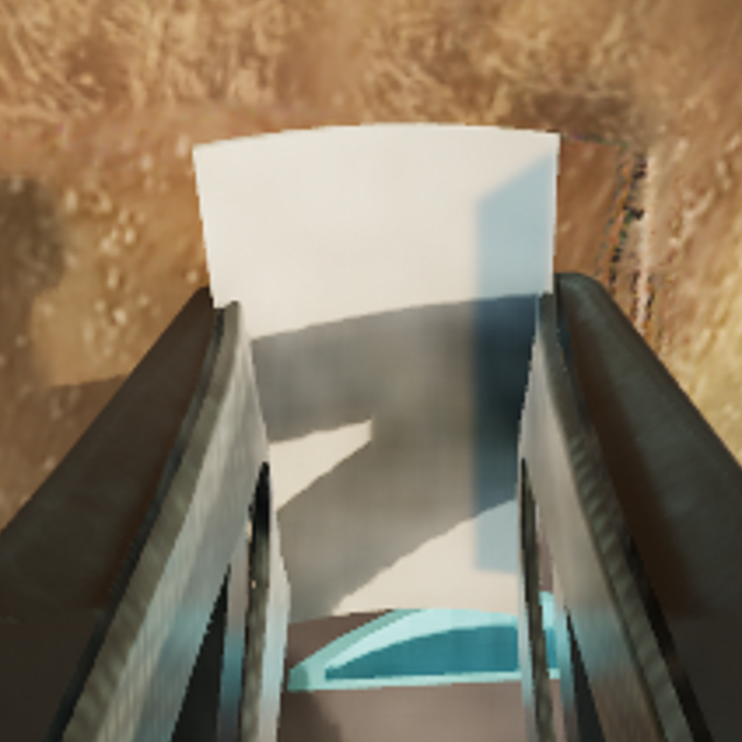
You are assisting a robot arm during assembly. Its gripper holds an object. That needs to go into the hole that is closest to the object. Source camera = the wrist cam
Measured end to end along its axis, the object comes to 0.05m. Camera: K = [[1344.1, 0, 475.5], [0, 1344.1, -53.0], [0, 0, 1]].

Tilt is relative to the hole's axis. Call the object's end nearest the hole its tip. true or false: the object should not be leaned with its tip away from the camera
true

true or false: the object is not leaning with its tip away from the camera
false

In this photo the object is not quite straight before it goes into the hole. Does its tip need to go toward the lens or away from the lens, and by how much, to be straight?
Toward the lens, 6.4°

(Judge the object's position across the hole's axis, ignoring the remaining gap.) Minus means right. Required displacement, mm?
-7.8 mm
